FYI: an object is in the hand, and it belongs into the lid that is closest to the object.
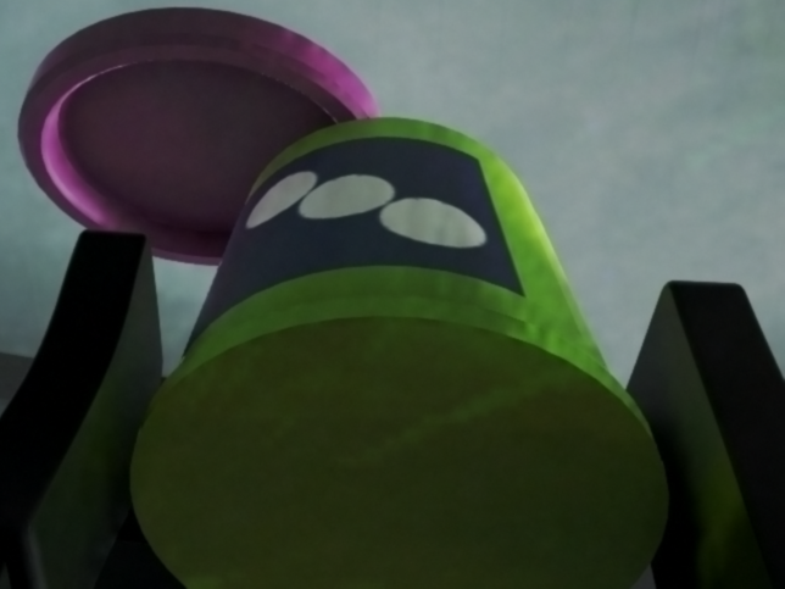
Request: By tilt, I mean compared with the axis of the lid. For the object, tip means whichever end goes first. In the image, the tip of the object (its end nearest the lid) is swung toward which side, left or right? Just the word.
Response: right
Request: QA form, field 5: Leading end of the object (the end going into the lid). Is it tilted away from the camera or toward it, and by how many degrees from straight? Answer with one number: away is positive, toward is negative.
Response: 21°
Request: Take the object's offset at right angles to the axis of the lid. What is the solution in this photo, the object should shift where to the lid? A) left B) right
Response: A
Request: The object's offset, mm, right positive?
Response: 26 mm
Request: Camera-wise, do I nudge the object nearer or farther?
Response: farther
